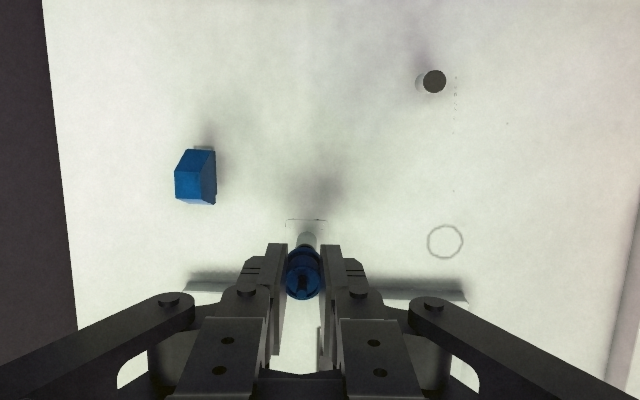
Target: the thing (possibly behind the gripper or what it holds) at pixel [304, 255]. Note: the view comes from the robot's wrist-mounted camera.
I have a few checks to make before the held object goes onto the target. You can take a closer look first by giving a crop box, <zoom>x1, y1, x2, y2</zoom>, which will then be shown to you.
<zoom>250, 220, 350, 320</zoom>
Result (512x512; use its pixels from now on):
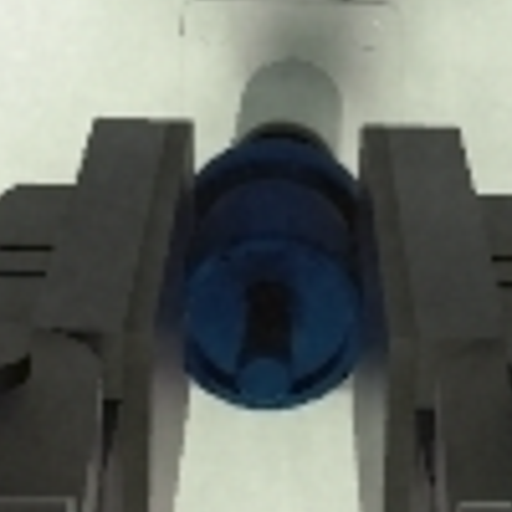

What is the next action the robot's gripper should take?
Swing the held object's back end 4° left and 4° towards the camera, pivoting on its leading end. Move the held object 0.0027 m towards the camera. Then push it straight on.
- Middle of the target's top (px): [281, 181]
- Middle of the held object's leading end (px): [275, 223]
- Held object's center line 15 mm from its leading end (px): [271, 322]
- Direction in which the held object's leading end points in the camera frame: [-0.02, -0.30, 0.95]
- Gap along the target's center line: 0.0015 m
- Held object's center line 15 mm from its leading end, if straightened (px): [259, 306]
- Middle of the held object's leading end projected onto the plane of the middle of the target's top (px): [277, 215]
